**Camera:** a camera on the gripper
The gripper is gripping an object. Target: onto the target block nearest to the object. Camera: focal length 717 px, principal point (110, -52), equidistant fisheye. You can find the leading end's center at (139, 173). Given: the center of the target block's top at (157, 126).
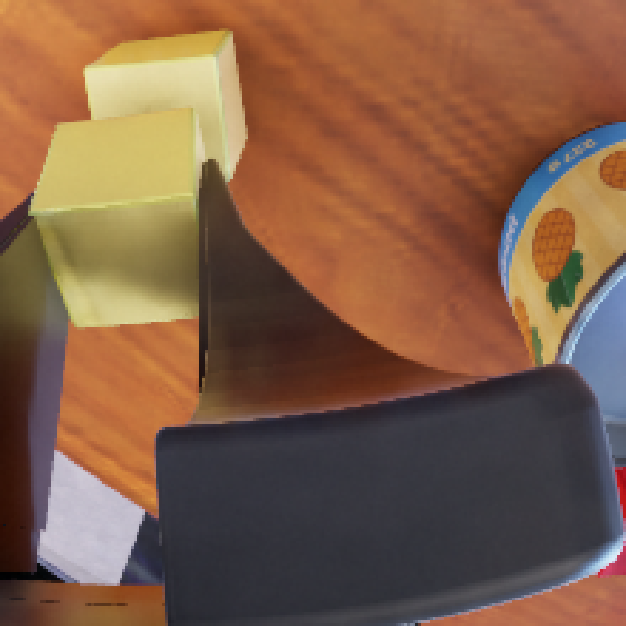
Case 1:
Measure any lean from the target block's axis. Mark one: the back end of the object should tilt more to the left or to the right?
left

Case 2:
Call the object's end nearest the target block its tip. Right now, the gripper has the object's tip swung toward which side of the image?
Left

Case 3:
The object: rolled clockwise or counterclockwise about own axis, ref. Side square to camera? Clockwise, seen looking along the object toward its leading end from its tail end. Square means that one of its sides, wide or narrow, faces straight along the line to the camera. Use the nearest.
Counterclockwise

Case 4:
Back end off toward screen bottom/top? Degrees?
Toward screen bottom, 14.1°

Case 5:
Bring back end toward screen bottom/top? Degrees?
Toward screen top, 14.1°

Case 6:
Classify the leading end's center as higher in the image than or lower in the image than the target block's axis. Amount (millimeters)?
Lower, 9 mm

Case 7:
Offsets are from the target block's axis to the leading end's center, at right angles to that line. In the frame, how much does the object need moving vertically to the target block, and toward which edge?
9 mm, toward the top edge
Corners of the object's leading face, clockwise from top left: (55, 122), (195, 102), (218, 219), (90, 234)
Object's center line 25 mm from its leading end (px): (130, 253)
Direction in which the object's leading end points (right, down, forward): [0.10, -0.32, 0.94]
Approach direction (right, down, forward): [0.28, -0.08, 0.96]
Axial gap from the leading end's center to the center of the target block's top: 7 mm
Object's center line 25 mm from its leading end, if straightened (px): (106, 224)
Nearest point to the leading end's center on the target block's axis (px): (150, 136)
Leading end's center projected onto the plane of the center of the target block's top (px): (147, 162)
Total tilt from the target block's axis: 17.3°
